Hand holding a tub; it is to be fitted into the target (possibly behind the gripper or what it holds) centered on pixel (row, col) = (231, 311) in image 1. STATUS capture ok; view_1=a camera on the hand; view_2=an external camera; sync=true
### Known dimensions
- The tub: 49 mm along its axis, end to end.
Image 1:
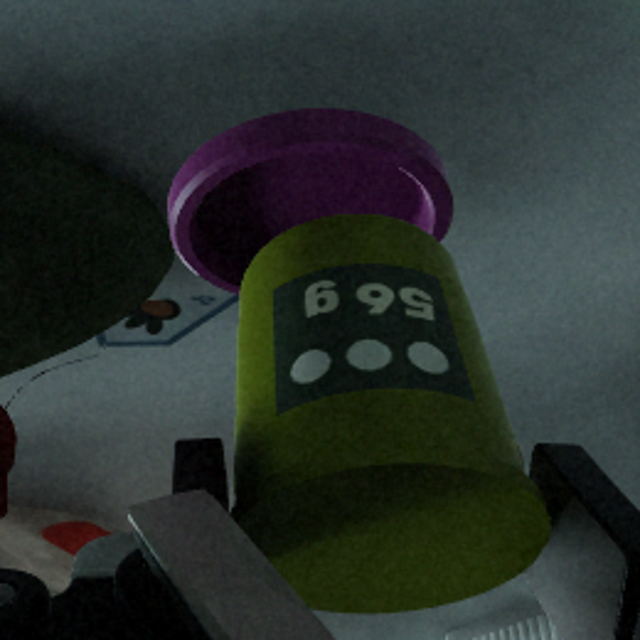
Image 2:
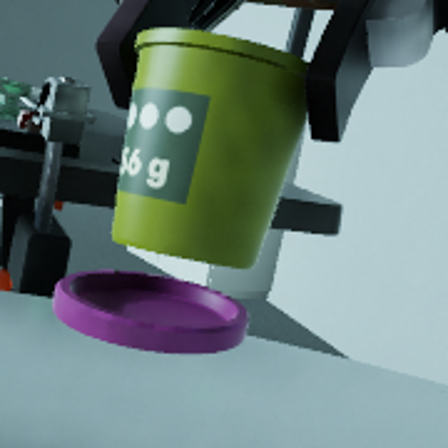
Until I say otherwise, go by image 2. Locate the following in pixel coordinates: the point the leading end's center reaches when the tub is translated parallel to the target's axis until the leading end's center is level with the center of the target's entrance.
[175, 300]
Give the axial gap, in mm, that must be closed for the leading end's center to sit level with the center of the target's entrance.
12 mm
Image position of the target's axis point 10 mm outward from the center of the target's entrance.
[161, 258]
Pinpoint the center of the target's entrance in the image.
[155, 296]
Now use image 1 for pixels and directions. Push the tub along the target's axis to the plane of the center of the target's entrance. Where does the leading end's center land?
[341, 227]
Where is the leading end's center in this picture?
[348, 286]
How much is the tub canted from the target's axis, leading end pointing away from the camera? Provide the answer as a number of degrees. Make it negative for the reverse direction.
+8
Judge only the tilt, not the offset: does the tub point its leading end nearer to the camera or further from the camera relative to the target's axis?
Further
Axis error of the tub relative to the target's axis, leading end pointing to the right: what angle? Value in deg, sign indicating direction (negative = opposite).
0
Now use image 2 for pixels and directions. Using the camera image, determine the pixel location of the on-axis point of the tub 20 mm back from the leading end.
[199, 175]
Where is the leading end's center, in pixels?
[183, 254]
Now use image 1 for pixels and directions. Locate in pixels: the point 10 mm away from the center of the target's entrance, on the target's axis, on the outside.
[315, 279]
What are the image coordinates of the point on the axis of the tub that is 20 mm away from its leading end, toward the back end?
[357, 382]
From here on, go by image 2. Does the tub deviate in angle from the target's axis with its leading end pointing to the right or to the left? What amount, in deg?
2° left
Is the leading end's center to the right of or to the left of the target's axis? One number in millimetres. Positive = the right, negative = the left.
+5
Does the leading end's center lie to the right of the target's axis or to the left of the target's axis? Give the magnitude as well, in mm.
5 mm right
